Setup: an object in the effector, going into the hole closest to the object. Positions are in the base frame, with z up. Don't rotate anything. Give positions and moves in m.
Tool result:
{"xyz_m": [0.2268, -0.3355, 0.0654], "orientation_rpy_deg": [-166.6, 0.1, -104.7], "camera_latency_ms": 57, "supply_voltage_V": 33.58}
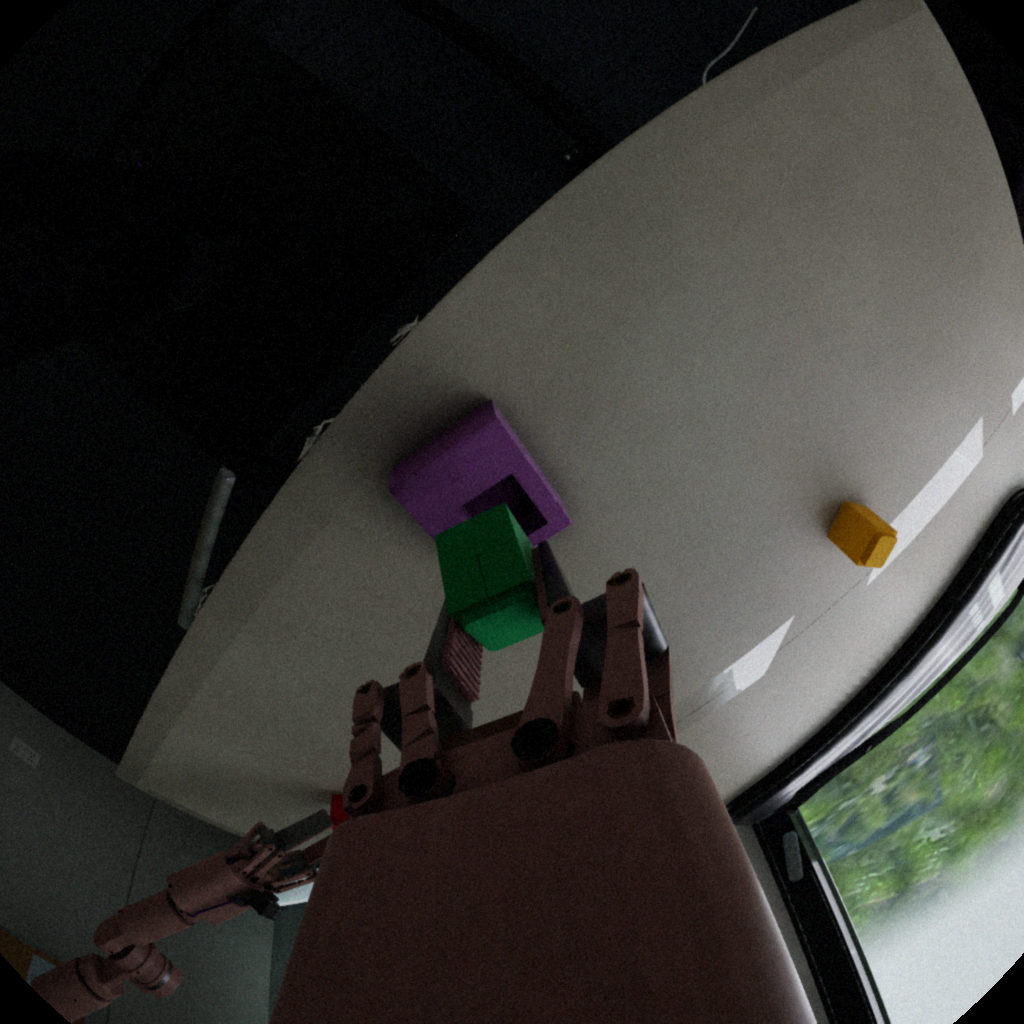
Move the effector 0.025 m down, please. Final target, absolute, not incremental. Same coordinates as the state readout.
[0.2268, -0.3355, 0.0404]
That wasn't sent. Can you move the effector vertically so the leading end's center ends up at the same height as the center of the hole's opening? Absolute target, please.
[0.2268, -0.3355, 0.0356]
